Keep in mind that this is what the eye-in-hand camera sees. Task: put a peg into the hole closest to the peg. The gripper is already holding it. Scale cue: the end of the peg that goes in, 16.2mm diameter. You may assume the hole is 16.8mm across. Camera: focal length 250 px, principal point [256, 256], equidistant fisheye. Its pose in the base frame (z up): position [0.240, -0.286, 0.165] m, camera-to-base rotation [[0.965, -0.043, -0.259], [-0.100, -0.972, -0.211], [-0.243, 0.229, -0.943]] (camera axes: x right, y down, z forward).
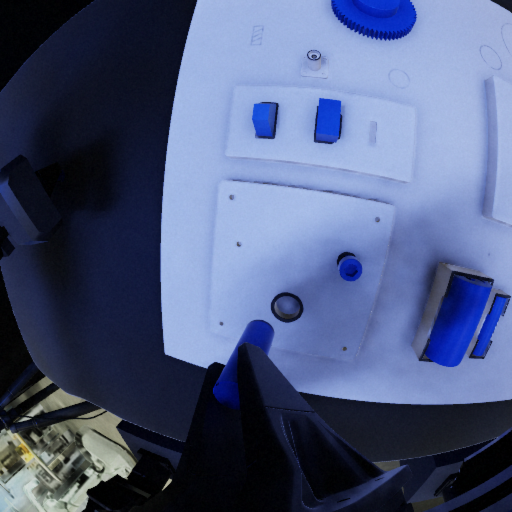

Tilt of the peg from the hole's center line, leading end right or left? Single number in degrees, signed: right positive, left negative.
-1.2

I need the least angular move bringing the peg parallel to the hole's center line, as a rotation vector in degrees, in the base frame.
[-1, -1, 0]

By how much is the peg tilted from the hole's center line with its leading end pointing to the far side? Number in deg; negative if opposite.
-0.9

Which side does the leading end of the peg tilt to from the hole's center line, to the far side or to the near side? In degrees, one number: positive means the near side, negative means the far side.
0.9

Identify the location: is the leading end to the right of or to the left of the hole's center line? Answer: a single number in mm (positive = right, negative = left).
-10

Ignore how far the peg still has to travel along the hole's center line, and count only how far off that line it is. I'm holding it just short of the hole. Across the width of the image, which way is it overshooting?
To the left.

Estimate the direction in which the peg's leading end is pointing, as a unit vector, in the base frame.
[-0.01, 0.02, -1.00]
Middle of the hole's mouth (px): [287, 308]
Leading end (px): [260, 331]
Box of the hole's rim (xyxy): [274, 296, 299, 319]
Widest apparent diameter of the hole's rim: 26 px
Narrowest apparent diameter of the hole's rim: 23 px
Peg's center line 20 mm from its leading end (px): [251, 353]
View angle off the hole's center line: 26.2°
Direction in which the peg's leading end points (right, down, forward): [0.23, -0.25, 0.94]
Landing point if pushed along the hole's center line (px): [271, 306]
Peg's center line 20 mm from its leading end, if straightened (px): [250, 352]
